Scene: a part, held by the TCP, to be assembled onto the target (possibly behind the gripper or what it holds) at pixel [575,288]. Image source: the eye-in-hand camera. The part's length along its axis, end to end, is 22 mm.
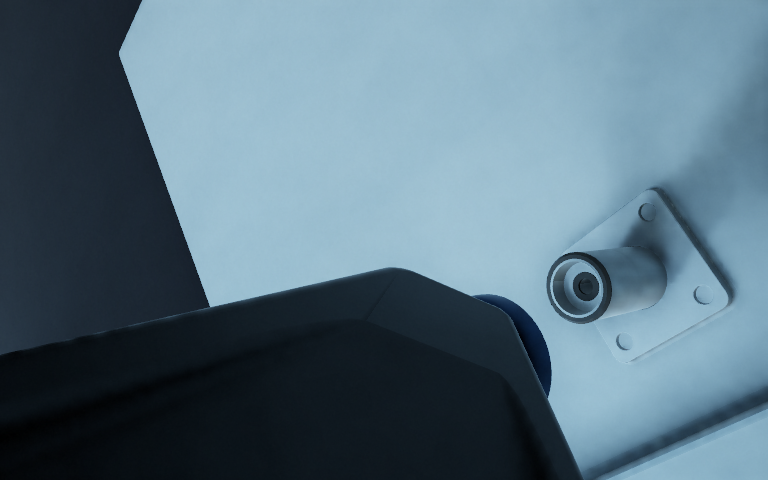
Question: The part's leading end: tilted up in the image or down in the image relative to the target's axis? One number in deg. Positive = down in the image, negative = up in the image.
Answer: 1
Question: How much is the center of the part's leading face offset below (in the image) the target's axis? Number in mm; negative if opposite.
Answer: 5.7
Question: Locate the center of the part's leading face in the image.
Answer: (494, 362)
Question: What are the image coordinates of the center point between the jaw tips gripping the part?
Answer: (398, 351)
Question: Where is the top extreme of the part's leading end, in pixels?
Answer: (478, 295)
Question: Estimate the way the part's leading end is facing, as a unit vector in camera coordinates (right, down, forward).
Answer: [0.71, -0.03, 0.70]
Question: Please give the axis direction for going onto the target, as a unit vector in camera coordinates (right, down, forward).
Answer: [0.72, -0.04, 0.69]
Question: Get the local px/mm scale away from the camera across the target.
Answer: 7.6
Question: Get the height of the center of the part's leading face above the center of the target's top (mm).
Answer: 16.4 mm
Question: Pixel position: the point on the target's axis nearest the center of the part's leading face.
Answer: (489, 303)
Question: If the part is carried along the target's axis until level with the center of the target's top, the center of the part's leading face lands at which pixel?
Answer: (579, 338)
